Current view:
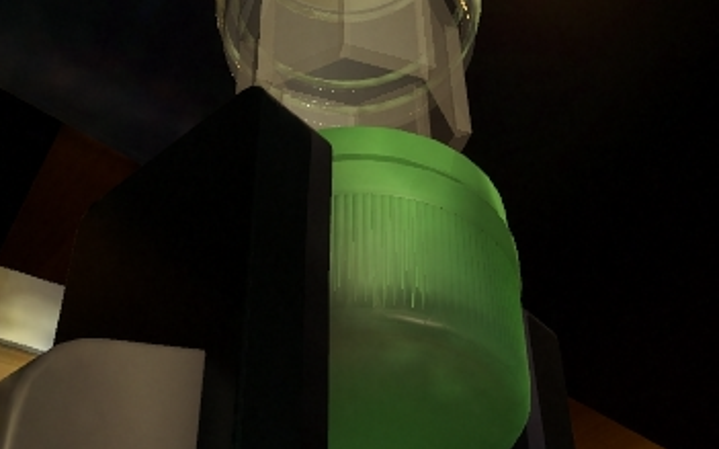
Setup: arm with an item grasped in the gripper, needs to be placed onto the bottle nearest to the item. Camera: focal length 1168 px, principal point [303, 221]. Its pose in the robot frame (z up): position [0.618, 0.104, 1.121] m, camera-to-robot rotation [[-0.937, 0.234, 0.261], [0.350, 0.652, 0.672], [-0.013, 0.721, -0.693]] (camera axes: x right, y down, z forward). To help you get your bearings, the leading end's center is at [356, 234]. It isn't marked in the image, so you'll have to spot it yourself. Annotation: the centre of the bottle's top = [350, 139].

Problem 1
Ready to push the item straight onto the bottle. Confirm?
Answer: No. Move the item 3 mm toward the viewer. Then slide it straight on.
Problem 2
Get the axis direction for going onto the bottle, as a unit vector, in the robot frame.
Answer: [0.00, 0.00, -1.00]
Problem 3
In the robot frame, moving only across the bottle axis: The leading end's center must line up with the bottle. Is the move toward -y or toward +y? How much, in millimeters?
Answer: -y, 3 mm
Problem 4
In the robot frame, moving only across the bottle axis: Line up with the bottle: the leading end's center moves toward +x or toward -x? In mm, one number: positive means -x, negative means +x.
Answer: 1
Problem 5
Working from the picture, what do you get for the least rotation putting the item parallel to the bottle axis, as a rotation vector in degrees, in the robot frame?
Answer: [1, -1, 0]
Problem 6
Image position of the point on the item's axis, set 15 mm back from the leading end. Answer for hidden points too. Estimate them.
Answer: [358, 383]
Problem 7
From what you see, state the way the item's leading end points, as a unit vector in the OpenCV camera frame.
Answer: [0.02, -0.74, 0.68]
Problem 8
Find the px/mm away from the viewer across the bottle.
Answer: 8.6
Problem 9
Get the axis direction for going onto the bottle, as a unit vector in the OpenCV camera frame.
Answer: [0.01, -0.72, 0.69]
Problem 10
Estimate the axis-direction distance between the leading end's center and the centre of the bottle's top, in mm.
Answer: 8 mm
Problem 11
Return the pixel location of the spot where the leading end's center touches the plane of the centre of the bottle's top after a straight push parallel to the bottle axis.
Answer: [354, 164]
